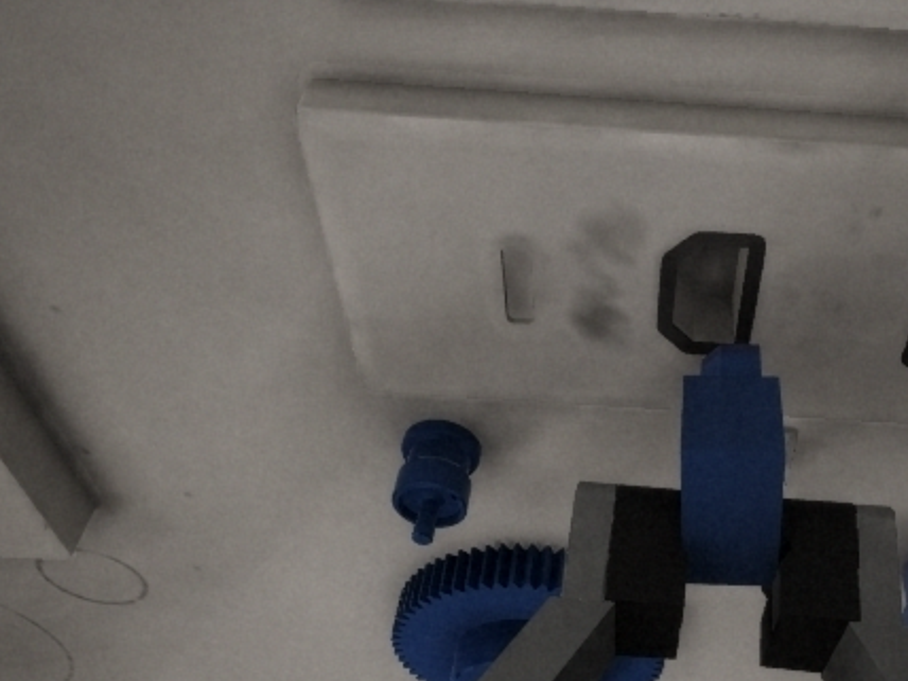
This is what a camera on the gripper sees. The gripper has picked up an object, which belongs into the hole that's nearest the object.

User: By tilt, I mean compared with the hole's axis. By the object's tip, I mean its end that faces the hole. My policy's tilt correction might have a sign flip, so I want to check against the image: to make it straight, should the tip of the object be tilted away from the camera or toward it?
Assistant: The tip should be tilted toward the camera.
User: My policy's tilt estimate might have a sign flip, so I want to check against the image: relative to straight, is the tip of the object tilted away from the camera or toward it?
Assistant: The tip is tilted away from the camera.
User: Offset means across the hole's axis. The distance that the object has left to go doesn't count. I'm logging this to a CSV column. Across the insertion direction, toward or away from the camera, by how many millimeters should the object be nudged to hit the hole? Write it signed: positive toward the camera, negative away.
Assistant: 6
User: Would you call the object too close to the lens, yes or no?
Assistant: No
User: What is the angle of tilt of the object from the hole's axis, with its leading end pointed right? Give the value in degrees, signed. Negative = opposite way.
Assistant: 1
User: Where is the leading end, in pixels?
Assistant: (729, 398)
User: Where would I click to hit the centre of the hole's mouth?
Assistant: (708, 297)
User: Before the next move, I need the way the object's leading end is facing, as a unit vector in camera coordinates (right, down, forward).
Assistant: [0.05, -0.62, 0.79]
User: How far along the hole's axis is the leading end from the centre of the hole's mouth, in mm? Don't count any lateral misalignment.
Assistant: 14 mm
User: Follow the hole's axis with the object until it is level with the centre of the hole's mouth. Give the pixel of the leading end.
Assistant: (727, 329)
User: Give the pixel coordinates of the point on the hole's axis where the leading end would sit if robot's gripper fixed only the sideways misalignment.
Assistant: (708, 367)
